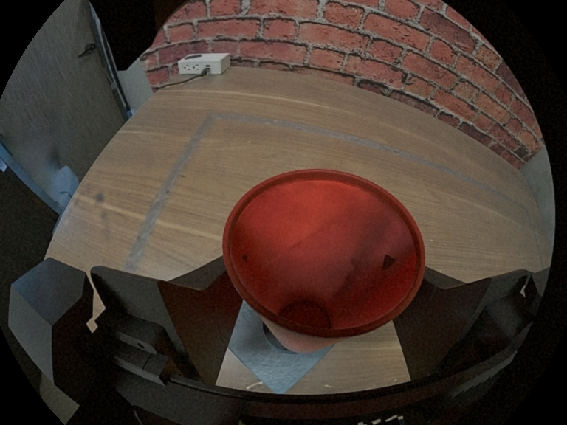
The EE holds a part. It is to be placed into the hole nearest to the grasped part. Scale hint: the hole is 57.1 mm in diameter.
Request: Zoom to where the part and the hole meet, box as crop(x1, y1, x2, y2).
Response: crop(240, 135, 530, 425)
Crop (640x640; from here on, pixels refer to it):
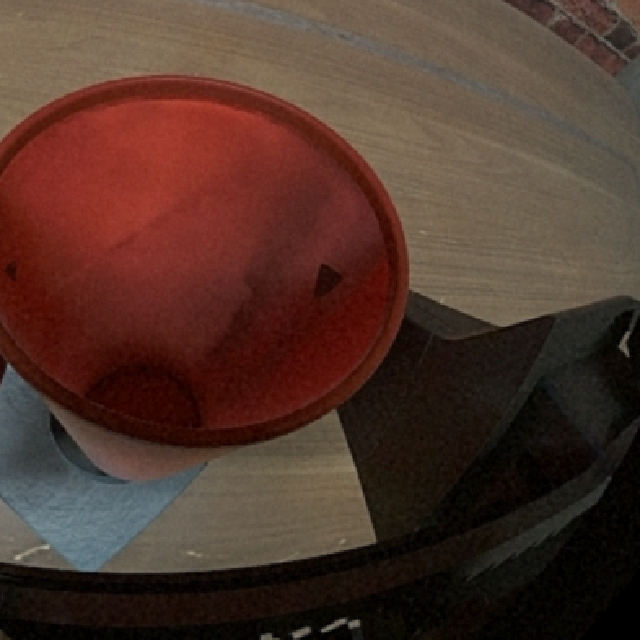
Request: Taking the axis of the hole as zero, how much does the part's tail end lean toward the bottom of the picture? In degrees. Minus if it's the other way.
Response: -16
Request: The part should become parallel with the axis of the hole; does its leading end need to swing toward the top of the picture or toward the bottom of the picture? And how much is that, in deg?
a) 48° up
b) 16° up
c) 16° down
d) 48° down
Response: b
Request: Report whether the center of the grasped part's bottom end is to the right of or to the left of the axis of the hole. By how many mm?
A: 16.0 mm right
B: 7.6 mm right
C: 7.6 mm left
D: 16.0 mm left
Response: B
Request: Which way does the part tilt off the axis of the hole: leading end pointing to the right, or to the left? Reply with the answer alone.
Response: Right
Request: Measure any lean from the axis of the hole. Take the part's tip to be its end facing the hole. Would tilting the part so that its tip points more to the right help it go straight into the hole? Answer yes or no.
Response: no
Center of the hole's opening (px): (117, 420)
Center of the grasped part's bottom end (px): (139, 422)
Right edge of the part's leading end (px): (201, 417)
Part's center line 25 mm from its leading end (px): (144, 406)
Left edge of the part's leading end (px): (76, 424)
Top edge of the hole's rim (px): (117, 356)
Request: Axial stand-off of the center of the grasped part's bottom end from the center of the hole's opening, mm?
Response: Can't tell exactly when looking along the axis: roughly 5 to 27 mm. A side view would settle it.
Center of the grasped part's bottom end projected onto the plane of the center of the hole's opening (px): (135, 422)
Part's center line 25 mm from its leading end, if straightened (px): (152, 424)
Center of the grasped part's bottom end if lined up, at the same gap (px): (121, 420)
